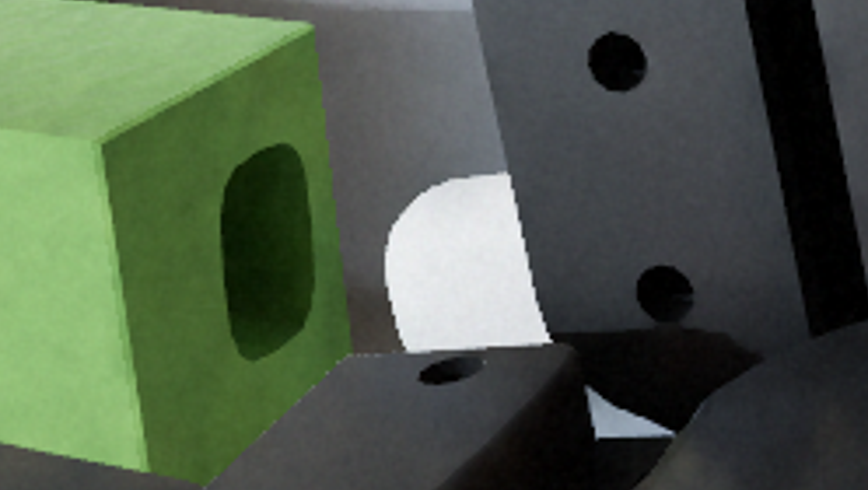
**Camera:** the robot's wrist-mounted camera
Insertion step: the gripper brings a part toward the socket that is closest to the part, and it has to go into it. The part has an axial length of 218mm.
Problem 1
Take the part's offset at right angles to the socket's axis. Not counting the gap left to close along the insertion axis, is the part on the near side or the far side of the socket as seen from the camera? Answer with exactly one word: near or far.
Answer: far

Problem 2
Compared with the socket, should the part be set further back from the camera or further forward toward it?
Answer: Further forward

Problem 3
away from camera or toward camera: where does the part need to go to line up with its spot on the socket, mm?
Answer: toward camera, 6.8 mm

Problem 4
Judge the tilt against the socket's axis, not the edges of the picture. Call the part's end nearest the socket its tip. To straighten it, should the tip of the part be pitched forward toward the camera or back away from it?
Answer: The tip should be pitched back away from the camera.

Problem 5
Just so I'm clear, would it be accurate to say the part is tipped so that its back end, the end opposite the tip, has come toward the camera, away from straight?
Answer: No

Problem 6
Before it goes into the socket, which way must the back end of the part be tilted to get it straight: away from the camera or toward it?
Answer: The back end must be tilted 6° toward the camera.

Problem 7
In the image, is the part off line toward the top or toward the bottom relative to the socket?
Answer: Toward the bottom

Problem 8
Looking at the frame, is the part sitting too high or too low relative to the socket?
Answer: Too low

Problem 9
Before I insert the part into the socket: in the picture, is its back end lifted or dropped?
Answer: Lifted
